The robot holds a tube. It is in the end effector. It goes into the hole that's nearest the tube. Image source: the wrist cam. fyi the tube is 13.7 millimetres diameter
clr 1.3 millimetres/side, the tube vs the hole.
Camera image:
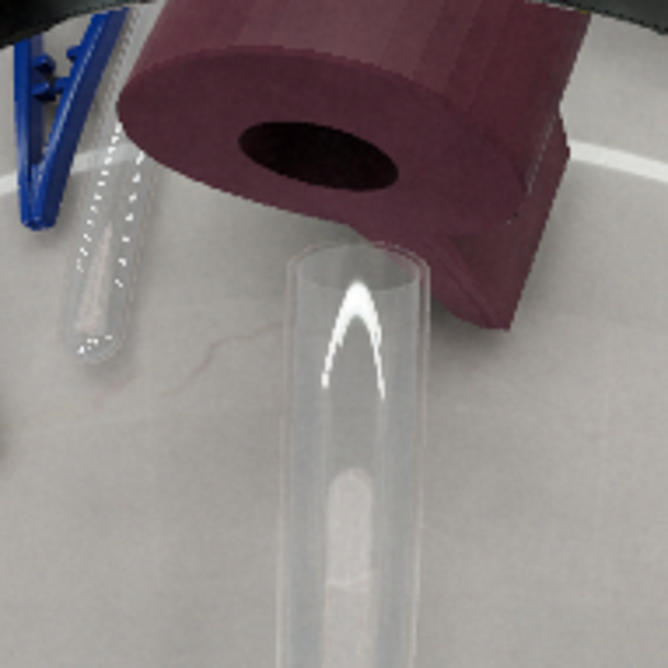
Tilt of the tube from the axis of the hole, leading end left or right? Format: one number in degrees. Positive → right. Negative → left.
-13
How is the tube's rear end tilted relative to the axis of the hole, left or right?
right
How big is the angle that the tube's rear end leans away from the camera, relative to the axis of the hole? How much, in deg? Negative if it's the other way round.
-11
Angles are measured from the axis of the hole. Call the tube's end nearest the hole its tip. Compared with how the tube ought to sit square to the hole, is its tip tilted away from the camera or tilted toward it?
Away from the camera
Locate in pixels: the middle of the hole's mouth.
(318, 158)
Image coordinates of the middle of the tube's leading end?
(358, 269)
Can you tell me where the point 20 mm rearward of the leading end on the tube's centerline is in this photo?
(352, 450)
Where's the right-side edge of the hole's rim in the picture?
(397, 180)
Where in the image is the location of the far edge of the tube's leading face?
(349, 293)
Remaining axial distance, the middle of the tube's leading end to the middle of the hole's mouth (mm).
12.0 mm
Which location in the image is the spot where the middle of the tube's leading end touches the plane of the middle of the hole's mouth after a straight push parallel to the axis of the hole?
(392, 175)
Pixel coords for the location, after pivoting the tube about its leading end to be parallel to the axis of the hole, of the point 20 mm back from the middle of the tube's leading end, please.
(302, 445)
